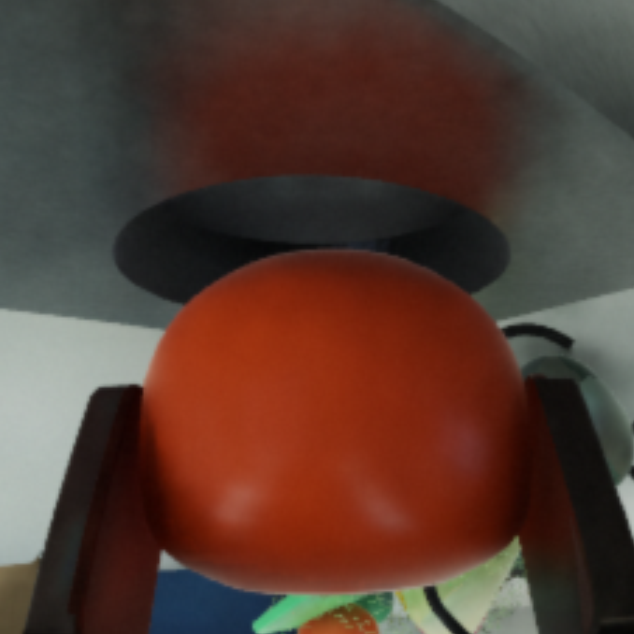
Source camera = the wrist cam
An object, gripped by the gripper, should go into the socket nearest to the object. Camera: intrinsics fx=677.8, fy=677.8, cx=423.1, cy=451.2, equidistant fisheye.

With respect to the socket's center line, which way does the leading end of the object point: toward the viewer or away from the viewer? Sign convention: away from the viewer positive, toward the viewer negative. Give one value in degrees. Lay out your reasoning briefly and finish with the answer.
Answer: If it were straight, the object would be seen about 71° from end-on
It's seen about 72° from end-on
Its tail end leans 72 - 71 = 1° away from the viewer, so its leading end points toward the viewer
So: -1

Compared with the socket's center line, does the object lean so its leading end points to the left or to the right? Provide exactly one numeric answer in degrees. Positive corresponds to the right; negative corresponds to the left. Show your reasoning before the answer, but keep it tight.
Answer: Leading end at [331, 284]
30 mm back along its center line: [334, 485]
If it were straight, that would be at [332, 485]
The difference has a component of 1.7 px to the right
At about 6.96 px/mm, that's 1.7 / 6.96 = 0.2 mm
Its tail end leans asin(0.2 / 30) = 0° that way
So: 0

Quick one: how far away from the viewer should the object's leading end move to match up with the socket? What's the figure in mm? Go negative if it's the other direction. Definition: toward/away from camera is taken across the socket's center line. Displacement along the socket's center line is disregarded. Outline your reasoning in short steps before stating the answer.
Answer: Leading end at [331, 284], socket at [311, 266]
Gap along the axis ≈ 0.7 mm
Pushed straight in, it lands at [331, 279]
Its miss has a component of 13.1 px away from the viewer
Scale that way ≈ 2.3 px/mm
Offset = 13.1 / 2.3 = 5.7 mm
So: -5.7

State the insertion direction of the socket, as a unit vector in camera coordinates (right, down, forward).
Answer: [-0.02, -1.00, 0.08]
